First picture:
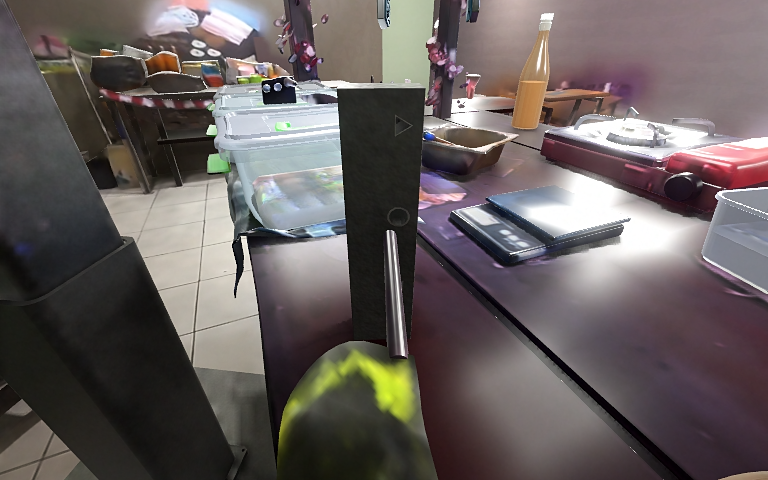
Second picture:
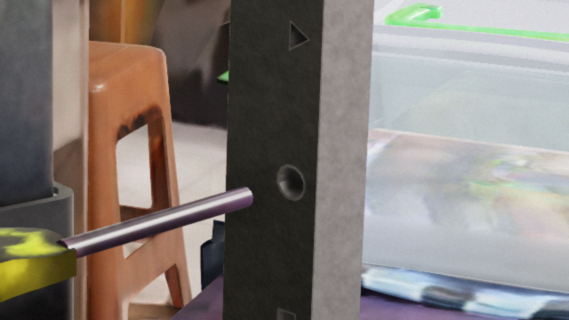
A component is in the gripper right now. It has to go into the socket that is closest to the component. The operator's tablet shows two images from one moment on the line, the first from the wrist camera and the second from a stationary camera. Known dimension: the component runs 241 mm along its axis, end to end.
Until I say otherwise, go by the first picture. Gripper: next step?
Shift the component 7.1 mm right and 2.3 mm towards the camera. Then guide it straight in.
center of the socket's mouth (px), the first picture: [398, 217]
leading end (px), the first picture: [389, 235]
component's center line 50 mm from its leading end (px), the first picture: [396, 288]
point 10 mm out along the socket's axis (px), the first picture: [399, 224]
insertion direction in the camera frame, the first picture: [-0.03, -0.51, 0.86]
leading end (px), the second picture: [245, 196]
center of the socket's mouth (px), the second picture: [291, 182]
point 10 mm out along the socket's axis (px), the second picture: [273, 188]
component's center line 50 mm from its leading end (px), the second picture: [152, 226]
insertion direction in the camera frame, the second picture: [0.66, -0.19, 0.72]
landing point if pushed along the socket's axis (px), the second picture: [277, 186]
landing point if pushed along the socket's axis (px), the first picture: [388, 221]

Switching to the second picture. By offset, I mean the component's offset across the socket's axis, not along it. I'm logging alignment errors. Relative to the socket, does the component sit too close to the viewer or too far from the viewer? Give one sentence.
It sits too far from the viewer.

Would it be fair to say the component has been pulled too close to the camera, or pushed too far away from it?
pushed

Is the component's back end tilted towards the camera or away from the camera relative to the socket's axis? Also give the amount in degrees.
towards, 0.5 degrees
